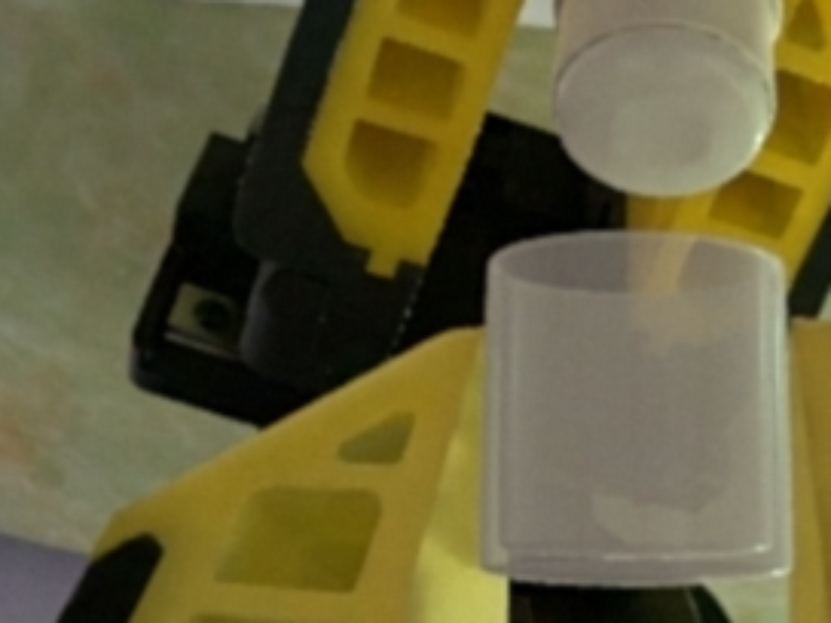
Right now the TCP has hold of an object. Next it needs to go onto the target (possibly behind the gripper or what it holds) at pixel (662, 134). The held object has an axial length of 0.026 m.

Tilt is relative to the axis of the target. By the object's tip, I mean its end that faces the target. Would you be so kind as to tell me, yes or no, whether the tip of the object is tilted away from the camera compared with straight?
No
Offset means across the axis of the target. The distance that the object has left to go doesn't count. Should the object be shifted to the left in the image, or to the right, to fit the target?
It should be shifted to the right.
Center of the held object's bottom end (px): (636, 266)
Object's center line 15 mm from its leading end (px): (636, 440)
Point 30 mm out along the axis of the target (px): (657, 402)
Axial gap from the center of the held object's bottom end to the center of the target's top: 16 mm
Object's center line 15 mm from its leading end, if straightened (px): (630, 416)
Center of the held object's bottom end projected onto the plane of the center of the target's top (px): (641, 135)
